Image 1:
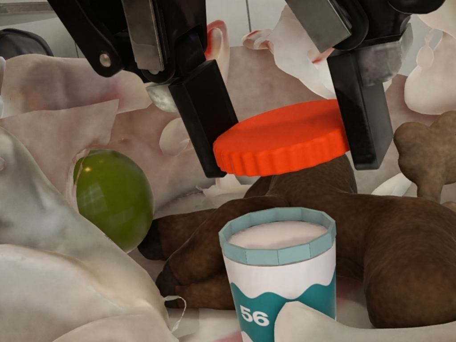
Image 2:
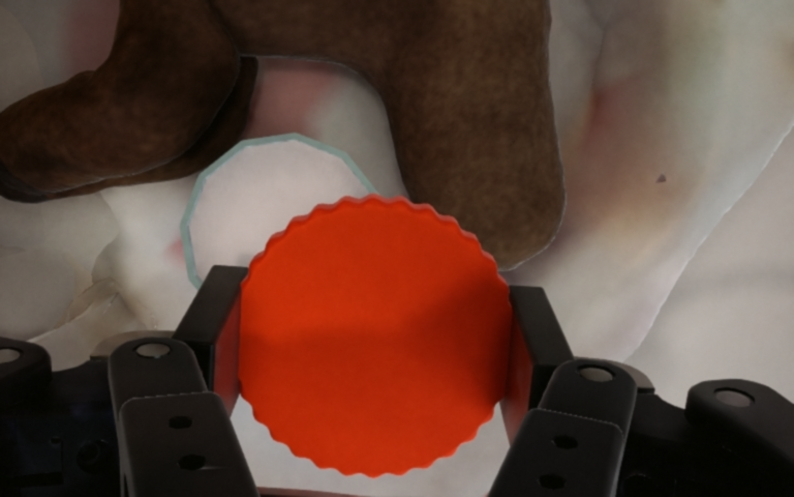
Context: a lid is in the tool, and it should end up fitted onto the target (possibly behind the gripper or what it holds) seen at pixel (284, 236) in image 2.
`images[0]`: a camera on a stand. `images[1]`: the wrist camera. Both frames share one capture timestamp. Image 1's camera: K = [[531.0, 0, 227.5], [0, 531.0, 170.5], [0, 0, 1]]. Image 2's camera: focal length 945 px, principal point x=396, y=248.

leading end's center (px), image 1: x=292, y=145
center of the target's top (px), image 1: x=276, y=226
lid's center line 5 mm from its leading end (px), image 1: x=288, y=131
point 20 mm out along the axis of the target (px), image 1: x=270, y=178
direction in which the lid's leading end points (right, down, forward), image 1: [0.27, 0.91, 0.31]
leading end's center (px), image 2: x=373, y=331
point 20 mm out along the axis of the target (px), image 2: x=282, y=241
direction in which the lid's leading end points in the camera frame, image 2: [-0.01, -0.19, 0.98]
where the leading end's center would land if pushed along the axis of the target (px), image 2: x=361, y=307
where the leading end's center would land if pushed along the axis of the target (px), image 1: x=303, y=245
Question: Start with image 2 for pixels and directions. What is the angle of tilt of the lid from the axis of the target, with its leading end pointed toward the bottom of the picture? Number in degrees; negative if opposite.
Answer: -7
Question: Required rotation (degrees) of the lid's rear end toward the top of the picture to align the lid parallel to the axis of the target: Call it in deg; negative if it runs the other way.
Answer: 7
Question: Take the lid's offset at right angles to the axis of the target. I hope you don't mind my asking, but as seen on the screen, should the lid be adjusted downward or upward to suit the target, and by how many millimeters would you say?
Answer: Upward, 16 mm
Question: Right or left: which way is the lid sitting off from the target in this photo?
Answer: right
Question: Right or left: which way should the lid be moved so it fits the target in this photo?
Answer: left
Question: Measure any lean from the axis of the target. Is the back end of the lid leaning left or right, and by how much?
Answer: Left, 5°
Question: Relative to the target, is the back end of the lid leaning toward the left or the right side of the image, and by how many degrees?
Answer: Toward the left side, 5 degrees
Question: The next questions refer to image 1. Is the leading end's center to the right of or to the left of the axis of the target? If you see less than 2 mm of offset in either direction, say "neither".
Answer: right
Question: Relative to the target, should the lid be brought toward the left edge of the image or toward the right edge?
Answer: It should be brought toward the left edge.
